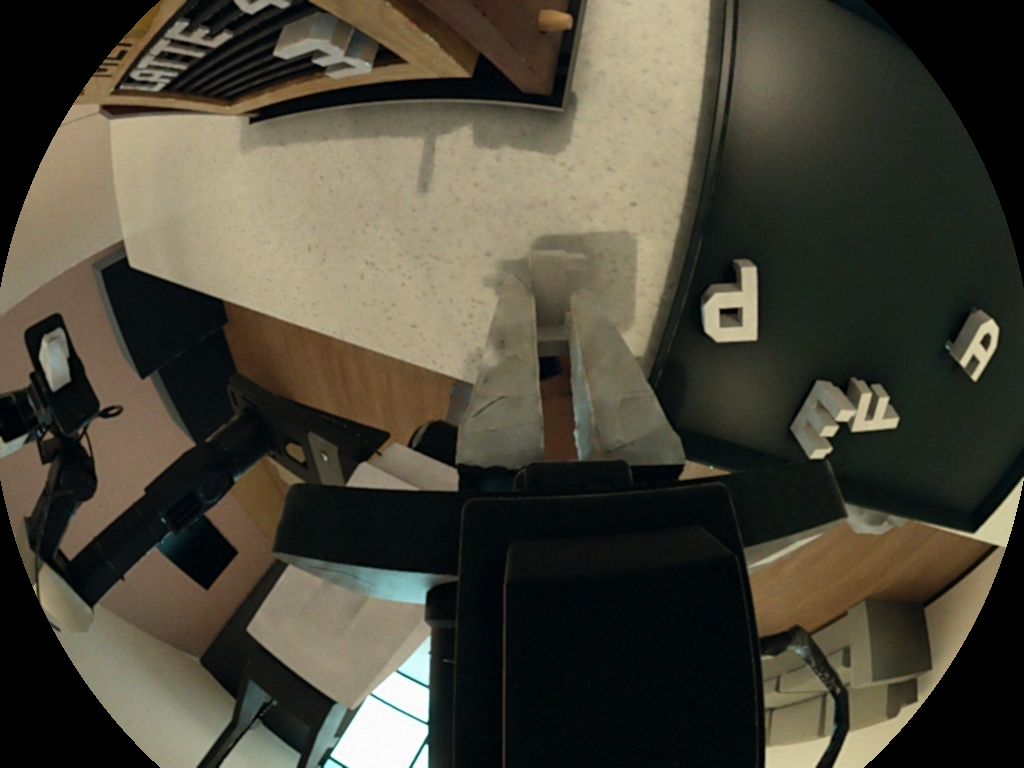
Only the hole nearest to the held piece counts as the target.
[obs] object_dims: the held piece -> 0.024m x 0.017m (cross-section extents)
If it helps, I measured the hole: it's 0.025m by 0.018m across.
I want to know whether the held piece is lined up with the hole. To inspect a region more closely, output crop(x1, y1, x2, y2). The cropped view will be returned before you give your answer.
crop(410, 190, 640, 420)
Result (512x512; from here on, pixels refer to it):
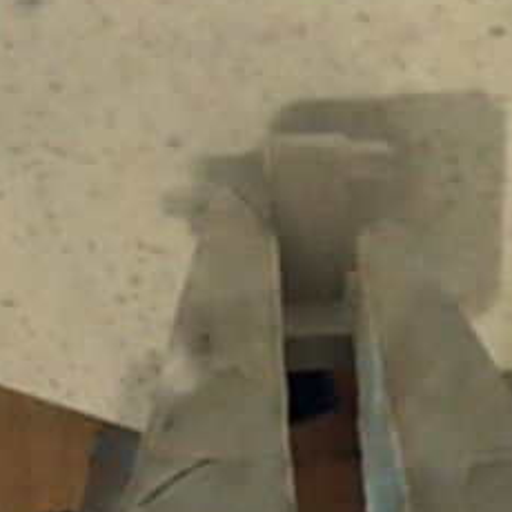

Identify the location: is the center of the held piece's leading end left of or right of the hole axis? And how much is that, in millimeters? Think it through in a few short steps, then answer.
Leading end at (326, 327), hole at (269, 386)
Gap along the axis ≈ 7.1 mm
Pushed straight in, it lands at (334, 368)
Its miss has a component of 67.4 px right
Scale that way ≈ 6.38 px/mm
Offset = 67.4 / 6.38 = 10.6 mm
=> right, 10.6 mm

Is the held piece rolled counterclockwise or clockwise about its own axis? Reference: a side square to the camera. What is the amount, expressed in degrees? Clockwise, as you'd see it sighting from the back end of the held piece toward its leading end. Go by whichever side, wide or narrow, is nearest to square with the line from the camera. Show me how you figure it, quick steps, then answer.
Across its leading end, its midline runs from (271, 330) to (381, 325)
Square to the camera, that would run from (271, 326) to (381, 329)
So it's rolled about 7° counterclockwise
=> counterclockwise, 7°

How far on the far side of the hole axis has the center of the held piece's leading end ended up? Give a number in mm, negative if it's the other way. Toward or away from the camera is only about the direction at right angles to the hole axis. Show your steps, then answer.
Leading end at (326, 327), hole at (269, 386)
Gap along the axis ≈ 7.1 mm
Pushed straight in, it lands at (334, 368)
Its miss has a component of 4.8 px away from the camera
Scale that way ≈ 2.86 px/mm
Offset = 4.8 / 2.86 = 1.7 mm
=> 1.7

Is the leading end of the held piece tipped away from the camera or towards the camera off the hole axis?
away

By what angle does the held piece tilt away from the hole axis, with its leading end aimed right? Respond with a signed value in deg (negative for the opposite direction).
-10

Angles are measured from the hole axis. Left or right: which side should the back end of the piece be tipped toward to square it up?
Left

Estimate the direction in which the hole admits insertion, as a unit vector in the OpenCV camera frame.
[0.23, 0.84, 0.49]

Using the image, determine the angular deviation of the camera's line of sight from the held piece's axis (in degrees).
60°

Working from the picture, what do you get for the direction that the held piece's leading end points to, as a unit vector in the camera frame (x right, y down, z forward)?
[0.05, 0.80, 0.60]

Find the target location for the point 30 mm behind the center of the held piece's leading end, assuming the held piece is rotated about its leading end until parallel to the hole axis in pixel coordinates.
(287, 137)

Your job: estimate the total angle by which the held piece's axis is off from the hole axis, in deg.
13°
